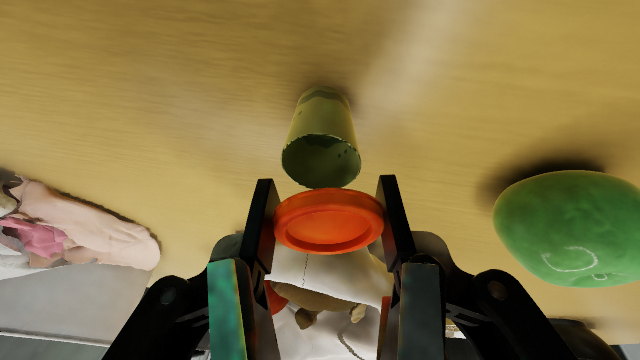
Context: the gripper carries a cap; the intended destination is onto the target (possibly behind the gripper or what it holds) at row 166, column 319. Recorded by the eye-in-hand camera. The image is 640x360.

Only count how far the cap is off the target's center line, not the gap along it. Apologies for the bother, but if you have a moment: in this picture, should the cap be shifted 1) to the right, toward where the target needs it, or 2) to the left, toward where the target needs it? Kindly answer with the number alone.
2
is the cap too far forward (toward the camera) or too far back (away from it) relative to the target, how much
too far back, 2.3 mm
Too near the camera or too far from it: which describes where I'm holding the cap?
Too far from it.
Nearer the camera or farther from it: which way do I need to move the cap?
Nearer the camera.
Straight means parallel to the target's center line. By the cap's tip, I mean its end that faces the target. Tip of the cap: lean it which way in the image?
Right
